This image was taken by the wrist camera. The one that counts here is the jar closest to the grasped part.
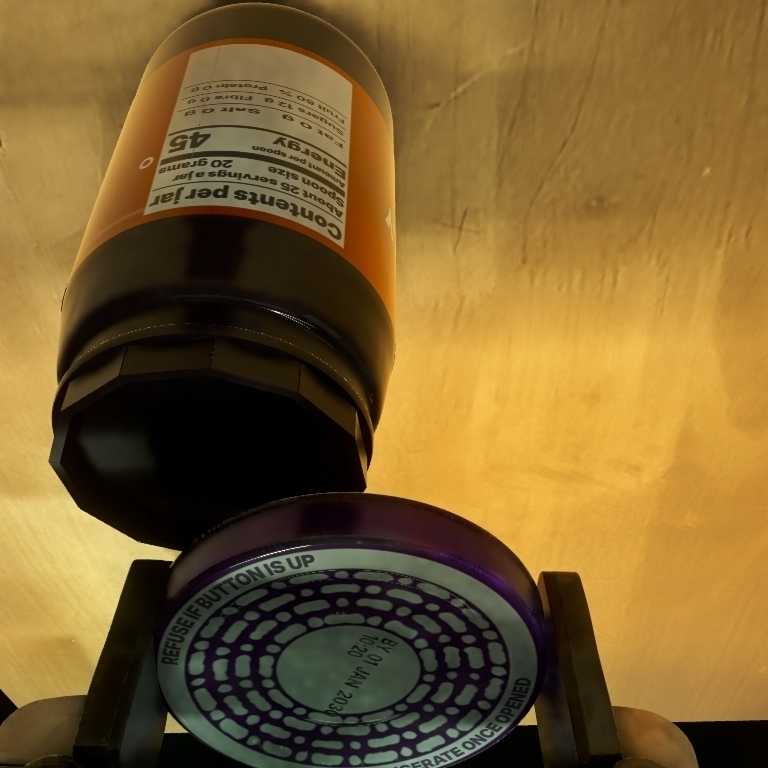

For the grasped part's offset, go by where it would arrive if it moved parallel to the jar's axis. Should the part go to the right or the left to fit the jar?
It should go to the left.
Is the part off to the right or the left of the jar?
It's off to the right.
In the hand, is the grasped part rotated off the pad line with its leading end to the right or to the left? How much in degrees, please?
1 degree right
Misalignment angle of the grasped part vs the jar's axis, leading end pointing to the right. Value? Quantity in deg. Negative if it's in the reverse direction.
1
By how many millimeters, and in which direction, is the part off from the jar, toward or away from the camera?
2.4 mm away from the camera
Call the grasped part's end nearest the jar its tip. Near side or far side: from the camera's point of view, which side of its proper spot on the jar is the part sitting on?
Far side
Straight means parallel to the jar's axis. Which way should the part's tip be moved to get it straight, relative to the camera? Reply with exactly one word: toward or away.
toward
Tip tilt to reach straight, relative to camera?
11° toward the camera.
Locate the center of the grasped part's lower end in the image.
[349, 631]
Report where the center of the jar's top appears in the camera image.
[210, 475]
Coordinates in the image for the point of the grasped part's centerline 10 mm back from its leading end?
[348, 681]
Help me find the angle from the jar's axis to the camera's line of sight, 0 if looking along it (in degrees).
54
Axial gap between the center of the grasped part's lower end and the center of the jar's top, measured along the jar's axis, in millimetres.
28.9 mm
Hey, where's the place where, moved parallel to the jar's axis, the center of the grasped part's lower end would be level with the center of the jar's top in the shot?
[353, 494]
